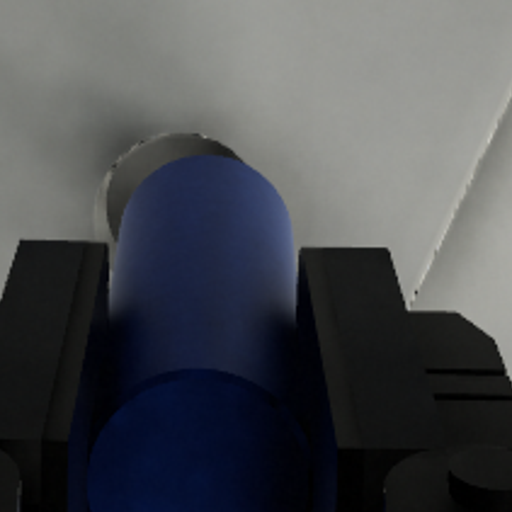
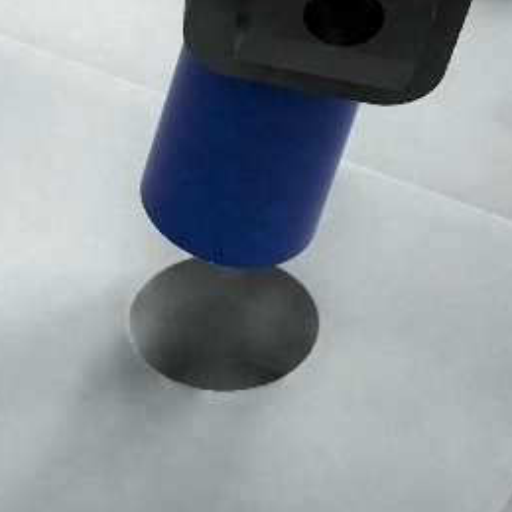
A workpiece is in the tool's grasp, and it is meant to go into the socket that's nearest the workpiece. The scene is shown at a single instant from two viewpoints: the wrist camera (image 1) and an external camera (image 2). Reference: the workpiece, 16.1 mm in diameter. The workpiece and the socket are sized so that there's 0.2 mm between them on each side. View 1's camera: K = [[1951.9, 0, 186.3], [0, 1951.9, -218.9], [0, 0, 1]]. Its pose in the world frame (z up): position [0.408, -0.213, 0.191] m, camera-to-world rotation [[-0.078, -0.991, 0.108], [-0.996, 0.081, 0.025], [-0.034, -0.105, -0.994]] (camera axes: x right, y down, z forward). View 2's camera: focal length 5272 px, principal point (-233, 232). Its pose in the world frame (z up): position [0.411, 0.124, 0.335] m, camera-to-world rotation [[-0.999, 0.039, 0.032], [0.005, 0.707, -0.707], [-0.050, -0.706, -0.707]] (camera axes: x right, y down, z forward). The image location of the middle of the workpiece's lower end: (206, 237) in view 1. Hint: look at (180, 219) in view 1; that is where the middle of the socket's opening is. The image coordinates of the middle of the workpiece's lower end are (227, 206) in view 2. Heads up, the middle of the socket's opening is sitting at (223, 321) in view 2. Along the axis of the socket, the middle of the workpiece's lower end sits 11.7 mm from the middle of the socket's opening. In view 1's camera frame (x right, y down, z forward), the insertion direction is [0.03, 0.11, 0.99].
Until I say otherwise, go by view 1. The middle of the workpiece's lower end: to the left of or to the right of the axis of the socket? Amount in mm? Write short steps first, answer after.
Leading end at (206, 237), socket at (180, 219)
Gap along the axis ≈ 11.7 mm
Pushed straight in, it lands at (209, 222)
Its miss has a component of 28.6 px right
Scale that way ≈ 10.1 px/mm
Offset = 28.6 / 10.1 = 2.8 mm
Answer: right, 2.8 mm
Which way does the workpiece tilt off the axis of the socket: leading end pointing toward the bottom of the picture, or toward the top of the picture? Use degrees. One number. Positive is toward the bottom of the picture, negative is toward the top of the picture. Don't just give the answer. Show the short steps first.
Leading end at (206, 237)
30 mm back along its center line: (201, 369)
If it were straight, that would be at (196, 286)
The difference has a component of 85.0 px toward the bottom of the picture
At about 13.18 px/mm, that's 85.0 / 13.18 = 6.4 mm
Its back end leans asin(6.4 / 30) = 12° that way, so its leading end points toward the top of the picture
Answer: -12
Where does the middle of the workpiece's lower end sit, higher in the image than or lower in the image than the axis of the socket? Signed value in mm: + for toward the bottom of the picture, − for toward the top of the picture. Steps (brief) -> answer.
Leading end at (206, 237), socket at (180, 219)
Gap along the axis ≈ 11.7 mm
Pushed straight in, it lands at (209, 222)
Its miss has a component of 2.5 px toward the bottom of the picture
Scale that way ≈ 10.29 px/mm
Offset = 2.5 / 10.29 = 0.2 mm
Answer: 0.2
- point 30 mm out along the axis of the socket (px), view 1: (167, 261)
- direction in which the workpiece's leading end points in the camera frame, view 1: [0.02, -0.11, 0.99]
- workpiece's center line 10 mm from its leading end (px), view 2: (254, 126)
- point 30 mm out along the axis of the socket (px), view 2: (227, 78)
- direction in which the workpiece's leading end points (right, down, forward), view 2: [-0.17, 0.69, 0.70]
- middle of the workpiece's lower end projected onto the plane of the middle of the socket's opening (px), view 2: (226, 298)
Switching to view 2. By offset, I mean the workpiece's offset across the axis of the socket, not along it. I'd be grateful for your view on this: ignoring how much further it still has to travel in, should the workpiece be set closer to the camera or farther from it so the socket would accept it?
closer
